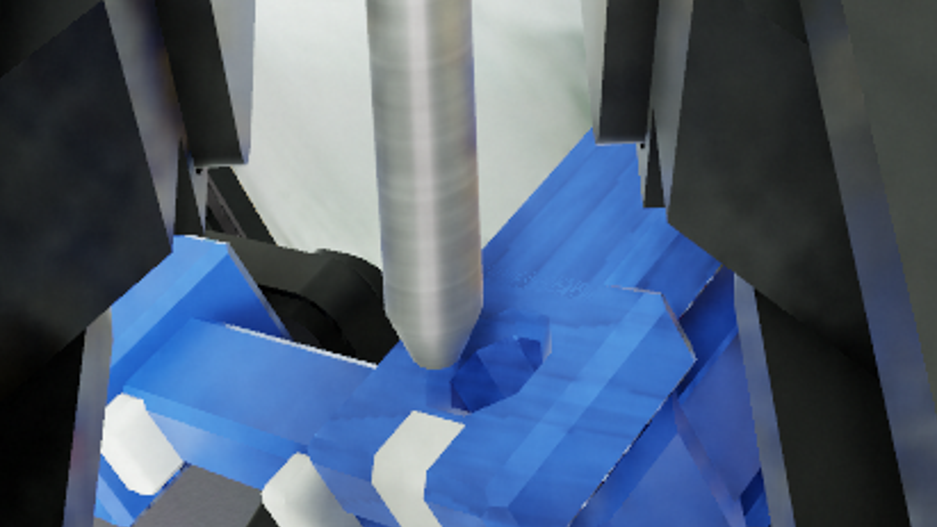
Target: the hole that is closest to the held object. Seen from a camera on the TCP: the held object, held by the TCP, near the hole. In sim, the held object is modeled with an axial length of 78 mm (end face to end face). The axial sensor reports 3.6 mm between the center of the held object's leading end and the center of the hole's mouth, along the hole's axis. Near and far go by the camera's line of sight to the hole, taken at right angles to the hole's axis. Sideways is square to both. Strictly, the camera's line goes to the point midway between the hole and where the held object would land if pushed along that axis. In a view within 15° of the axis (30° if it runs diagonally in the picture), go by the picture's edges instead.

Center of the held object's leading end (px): (436, 358)
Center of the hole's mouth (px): (488, 361)
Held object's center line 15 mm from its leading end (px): (426, 147)
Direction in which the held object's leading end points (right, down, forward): [0.00, 0.91, 0.42]
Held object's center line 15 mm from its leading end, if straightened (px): (322, 174)
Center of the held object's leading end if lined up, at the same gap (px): (462, 320)
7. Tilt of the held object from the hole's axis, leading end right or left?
Left
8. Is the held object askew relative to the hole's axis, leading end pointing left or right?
Left
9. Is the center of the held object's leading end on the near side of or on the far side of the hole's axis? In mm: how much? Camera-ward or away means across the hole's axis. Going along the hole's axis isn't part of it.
2.0 mm to the near side
